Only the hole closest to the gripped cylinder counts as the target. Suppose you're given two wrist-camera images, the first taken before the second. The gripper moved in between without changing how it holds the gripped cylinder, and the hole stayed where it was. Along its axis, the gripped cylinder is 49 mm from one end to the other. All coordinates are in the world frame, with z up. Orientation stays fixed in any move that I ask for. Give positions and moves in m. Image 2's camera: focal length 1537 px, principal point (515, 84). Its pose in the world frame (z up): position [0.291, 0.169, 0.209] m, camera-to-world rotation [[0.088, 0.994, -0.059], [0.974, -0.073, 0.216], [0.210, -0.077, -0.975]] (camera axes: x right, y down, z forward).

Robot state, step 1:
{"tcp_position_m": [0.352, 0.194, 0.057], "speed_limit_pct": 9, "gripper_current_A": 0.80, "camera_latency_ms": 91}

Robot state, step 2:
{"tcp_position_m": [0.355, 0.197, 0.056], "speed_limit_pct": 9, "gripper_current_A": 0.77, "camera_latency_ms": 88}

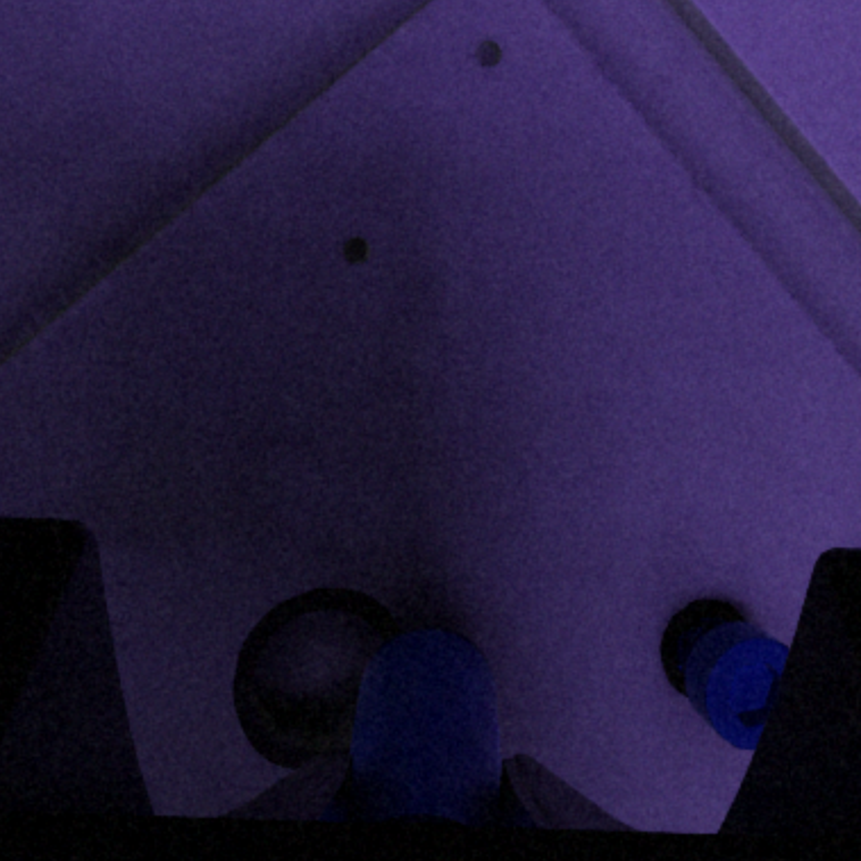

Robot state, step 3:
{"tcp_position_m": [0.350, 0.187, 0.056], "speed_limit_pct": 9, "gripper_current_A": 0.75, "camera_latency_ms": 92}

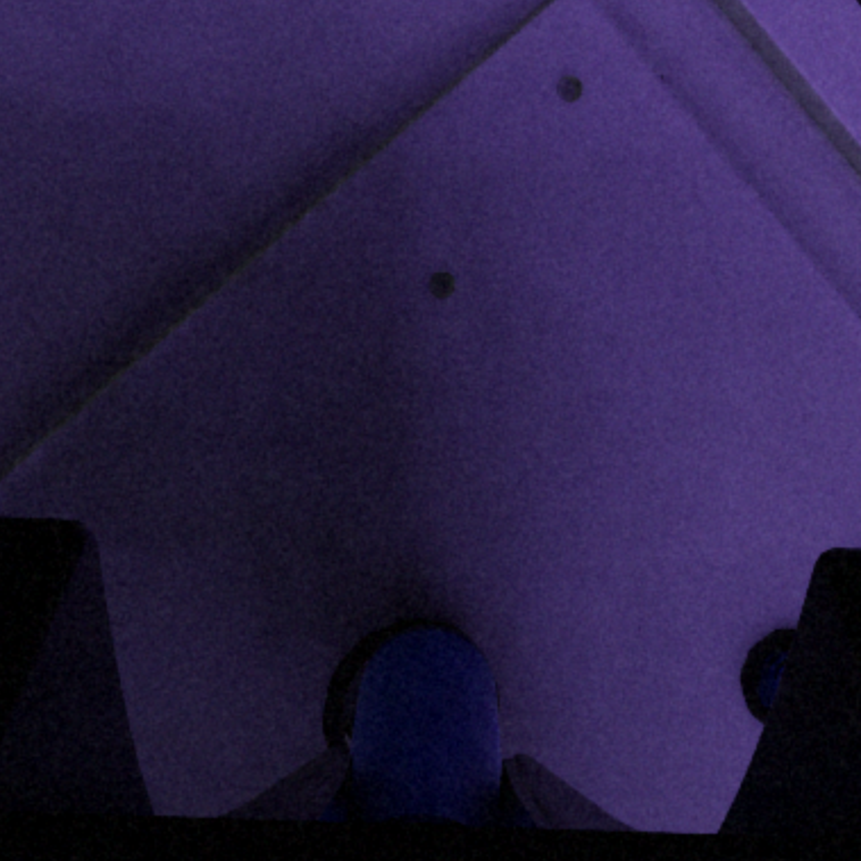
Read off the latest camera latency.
92 ms

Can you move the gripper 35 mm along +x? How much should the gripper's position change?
[0.035, 0.000, 0.000]

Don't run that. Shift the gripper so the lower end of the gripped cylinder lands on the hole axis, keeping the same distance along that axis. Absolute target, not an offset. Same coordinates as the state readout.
[0.355, 0.186, 0.056]
